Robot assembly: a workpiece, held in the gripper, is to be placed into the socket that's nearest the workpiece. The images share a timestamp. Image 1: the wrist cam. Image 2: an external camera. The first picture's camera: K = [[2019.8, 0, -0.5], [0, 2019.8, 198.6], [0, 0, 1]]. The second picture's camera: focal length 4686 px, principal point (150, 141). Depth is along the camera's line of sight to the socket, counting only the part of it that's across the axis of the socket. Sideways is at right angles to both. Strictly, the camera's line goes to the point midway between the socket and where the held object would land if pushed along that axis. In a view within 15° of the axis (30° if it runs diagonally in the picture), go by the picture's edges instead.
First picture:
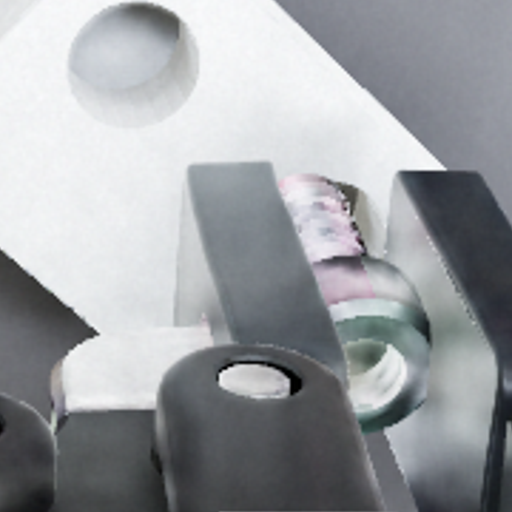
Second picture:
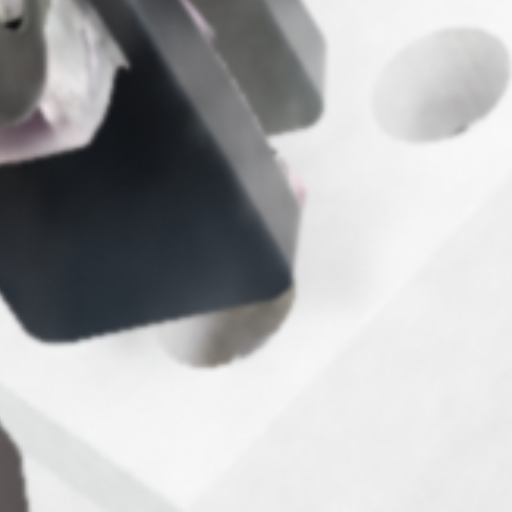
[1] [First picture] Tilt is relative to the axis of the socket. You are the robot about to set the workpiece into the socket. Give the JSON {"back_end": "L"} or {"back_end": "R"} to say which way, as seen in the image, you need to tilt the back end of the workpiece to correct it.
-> {"back_end": "R"}

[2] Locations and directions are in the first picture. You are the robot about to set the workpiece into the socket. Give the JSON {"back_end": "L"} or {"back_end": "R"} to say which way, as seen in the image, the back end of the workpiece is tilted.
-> {"back_end": "L"}

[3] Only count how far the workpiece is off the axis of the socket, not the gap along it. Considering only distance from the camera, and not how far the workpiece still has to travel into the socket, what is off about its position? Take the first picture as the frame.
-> It is too close to the camera

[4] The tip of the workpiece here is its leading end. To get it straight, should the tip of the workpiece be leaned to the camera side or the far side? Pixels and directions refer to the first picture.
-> Lean it 7° to the far side.

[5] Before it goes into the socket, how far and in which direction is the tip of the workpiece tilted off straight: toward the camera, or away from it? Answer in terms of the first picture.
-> 7° toward the camera
